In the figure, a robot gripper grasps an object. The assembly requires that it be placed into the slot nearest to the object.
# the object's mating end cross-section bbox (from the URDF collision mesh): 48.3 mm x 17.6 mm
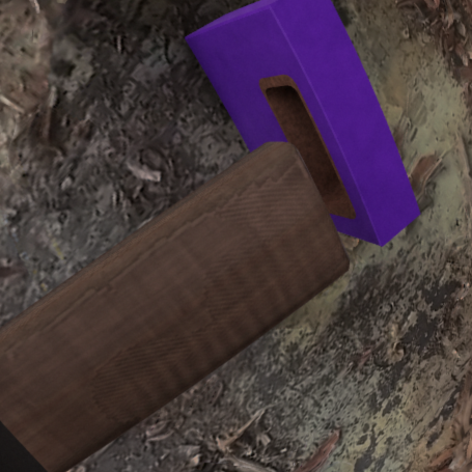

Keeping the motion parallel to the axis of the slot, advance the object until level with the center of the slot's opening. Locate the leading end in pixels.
x=356, y=171
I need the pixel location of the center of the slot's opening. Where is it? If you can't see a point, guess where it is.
x=308, y=149
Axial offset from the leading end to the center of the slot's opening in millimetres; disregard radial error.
20 mm
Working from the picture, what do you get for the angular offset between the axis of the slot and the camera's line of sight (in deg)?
62.3
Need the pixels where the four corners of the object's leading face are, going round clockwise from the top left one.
x=270, y=139, x=296, y=140, x=355, y=268, x=327, y=256
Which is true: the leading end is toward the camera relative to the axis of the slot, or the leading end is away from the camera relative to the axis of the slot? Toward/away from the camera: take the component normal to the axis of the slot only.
toward
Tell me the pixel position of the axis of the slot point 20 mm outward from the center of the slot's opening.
x=268, y=177
